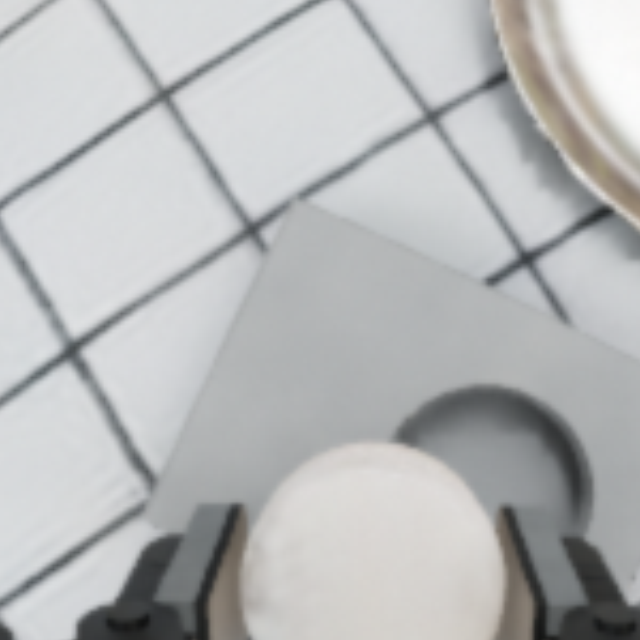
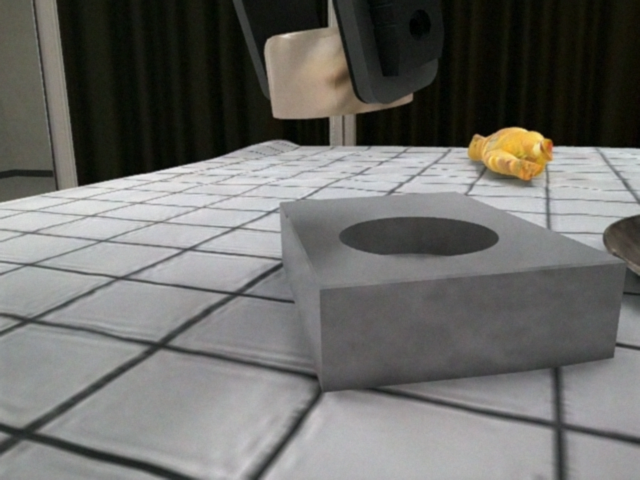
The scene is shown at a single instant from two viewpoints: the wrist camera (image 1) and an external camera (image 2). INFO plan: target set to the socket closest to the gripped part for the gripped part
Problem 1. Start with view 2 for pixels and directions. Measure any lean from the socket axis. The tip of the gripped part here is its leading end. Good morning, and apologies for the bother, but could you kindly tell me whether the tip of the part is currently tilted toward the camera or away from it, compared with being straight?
Away

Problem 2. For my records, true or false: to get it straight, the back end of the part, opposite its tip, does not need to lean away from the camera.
False

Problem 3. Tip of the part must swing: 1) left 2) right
1

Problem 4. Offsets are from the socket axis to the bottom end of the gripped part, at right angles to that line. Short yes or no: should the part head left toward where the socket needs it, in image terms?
No

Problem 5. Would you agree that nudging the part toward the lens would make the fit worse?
No

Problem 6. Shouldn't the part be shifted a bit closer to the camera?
Yes

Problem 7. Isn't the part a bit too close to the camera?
No
